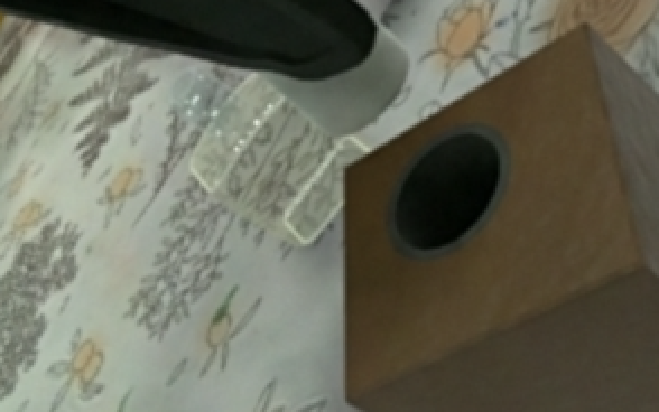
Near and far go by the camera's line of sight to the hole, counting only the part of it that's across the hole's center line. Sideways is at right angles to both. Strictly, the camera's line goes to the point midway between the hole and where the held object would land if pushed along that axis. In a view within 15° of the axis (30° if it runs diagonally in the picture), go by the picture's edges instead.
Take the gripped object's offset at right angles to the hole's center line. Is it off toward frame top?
Yes
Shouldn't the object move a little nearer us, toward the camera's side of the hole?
Yes
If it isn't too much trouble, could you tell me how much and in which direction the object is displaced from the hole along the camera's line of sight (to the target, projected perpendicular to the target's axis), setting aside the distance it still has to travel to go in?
5.6 mm away from the camera
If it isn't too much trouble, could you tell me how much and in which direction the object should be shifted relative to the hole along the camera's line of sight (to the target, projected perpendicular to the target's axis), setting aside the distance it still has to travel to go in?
5.6 mm toward the camera
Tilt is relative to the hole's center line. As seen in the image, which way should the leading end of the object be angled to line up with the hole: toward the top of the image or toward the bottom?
top
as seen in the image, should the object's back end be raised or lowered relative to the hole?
it should be lowered.
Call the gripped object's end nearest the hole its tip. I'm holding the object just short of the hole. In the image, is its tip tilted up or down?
Down
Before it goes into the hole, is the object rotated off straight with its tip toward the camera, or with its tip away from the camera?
It's rotated with its tip toward the camera.
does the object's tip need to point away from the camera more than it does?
yes
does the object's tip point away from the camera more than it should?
no
